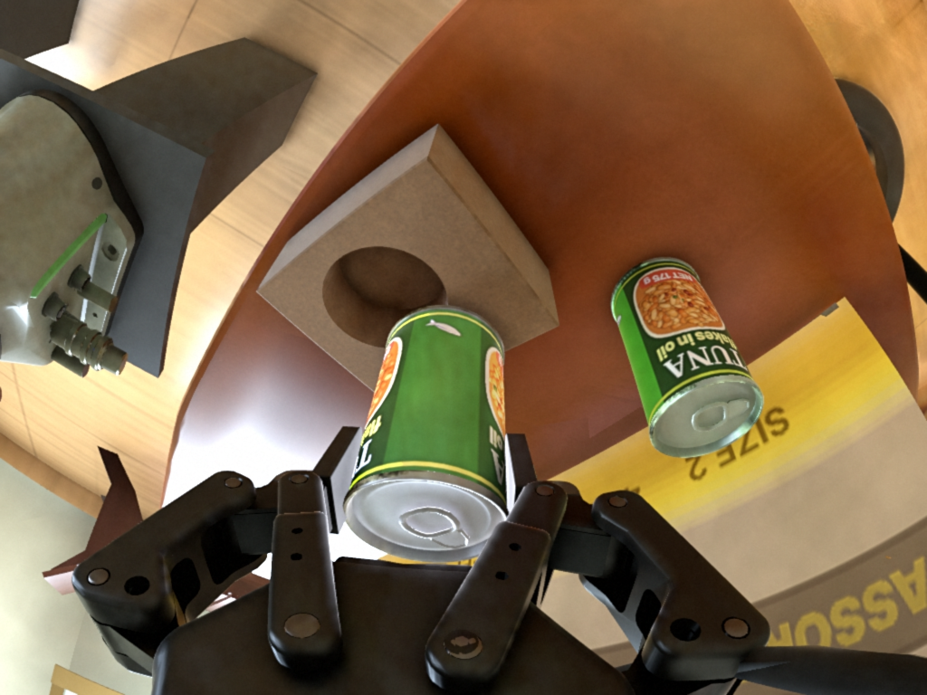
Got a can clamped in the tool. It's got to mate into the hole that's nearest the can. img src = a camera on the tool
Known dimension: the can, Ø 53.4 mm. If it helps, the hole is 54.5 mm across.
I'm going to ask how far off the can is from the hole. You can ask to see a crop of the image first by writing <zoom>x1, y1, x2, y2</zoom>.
<zoom>240, 165, 770, 695</zoom>
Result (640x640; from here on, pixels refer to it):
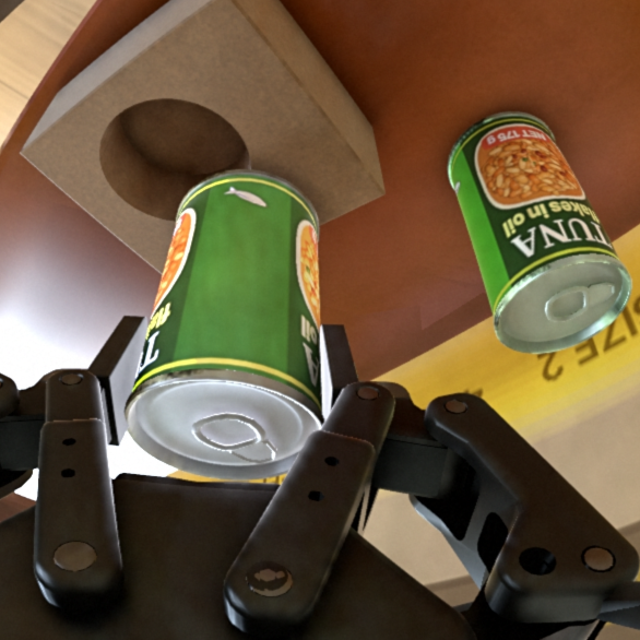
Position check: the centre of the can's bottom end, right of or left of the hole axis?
right
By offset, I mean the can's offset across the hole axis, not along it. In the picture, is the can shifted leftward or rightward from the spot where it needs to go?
It's shifted rightward.
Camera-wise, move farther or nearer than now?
Nearer
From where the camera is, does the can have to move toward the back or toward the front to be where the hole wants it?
front
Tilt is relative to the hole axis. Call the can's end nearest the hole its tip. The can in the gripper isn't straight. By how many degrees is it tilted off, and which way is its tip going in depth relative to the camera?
5.6°, tip away from the camera
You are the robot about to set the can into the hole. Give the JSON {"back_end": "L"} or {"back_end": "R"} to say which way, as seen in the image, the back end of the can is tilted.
{"back_end": "L"}
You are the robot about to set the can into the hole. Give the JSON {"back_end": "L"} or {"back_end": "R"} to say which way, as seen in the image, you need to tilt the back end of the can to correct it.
{"back_end": "R"}
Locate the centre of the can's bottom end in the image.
(247, 229)
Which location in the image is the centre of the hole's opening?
(173, 165)
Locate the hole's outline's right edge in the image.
(249, 178)
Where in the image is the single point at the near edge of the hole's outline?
(181, 99)
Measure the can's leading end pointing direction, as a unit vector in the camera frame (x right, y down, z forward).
[0.04, -0.61, 0.79]
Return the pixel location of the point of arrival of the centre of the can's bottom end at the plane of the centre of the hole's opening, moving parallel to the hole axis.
(248, 221)
